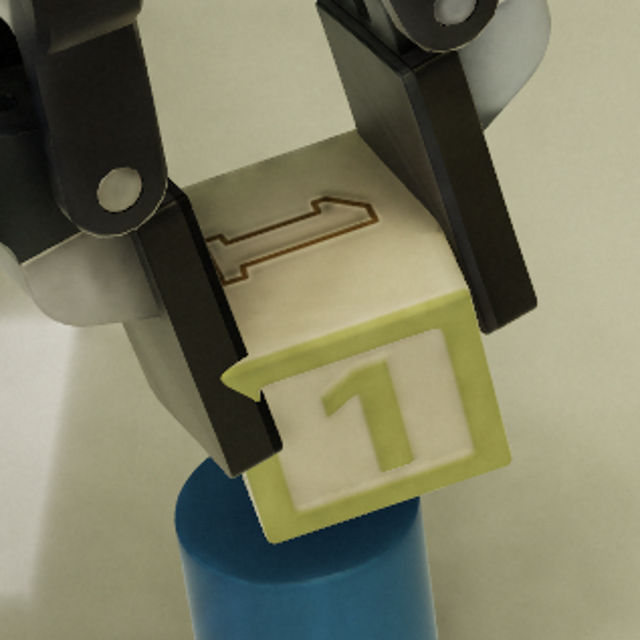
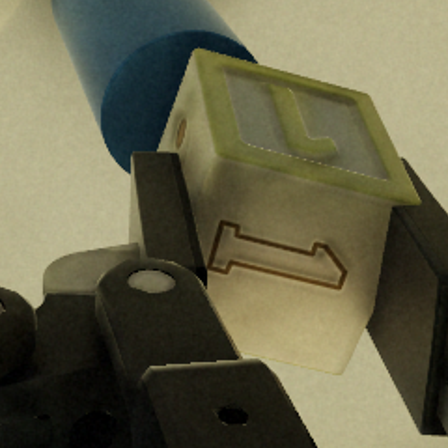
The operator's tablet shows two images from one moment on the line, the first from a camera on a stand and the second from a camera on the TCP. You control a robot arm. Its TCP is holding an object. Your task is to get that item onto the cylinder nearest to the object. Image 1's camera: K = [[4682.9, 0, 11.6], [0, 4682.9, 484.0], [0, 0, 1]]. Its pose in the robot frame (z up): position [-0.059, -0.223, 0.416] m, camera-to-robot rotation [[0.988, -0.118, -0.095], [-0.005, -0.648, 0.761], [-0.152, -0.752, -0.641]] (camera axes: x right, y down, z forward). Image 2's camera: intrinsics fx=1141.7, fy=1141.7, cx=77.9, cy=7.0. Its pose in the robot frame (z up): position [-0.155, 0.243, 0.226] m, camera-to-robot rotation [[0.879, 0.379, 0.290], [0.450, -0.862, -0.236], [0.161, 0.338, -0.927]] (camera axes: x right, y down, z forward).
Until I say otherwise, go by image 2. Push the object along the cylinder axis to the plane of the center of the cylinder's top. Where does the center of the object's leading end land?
x=232, y=123

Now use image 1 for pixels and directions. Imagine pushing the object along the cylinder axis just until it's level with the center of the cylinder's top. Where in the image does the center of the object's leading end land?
x=364, y=484

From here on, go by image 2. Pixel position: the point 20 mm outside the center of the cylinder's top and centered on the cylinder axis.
x=220, y=170

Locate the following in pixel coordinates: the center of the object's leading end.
x=251, y=150

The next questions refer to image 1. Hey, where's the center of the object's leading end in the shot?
x=355, y=417

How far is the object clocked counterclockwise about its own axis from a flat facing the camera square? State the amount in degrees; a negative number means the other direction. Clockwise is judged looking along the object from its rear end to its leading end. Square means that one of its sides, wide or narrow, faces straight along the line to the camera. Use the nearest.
4

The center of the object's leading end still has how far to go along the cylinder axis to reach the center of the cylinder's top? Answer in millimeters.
10.3 mm

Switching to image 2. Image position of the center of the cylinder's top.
x=186, y=113

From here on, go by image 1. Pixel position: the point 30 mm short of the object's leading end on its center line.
x=303, y=239

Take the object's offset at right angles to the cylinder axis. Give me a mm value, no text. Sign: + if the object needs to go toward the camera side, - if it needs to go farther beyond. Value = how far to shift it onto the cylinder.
1.2

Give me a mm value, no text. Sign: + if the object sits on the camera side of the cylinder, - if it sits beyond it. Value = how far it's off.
-1.2

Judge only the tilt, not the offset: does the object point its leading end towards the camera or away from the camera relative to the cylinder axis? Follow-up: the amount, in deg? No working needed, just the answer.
Away, 7 degrees

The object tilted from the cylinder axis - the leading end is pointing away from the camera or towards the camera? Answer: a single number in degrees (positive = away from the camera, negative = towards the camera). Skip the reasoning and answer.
7

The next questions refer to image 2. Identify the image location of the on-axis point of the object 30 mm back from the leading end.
x=285, y=267

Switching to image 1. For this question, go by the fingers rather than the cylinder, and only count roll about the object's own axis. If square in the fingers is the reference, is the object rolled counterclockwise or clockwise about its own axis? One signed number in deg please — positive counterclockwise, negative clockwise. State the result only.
-14

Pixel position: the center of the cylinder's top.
x=295, y=501

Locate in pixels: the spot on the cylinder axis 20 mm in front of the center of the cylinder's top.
x=275, y=369

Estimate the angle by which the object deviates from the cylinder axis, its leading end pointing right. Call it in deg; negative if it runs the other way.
6

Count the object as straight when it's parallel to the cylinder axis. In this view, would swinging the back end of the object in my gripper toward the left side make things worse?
Yes

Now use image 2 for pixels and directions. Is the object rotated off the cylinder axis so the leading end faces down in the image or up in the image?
Up

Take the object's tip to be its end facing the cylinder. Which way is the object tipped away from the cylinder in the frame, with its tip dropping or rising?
rising
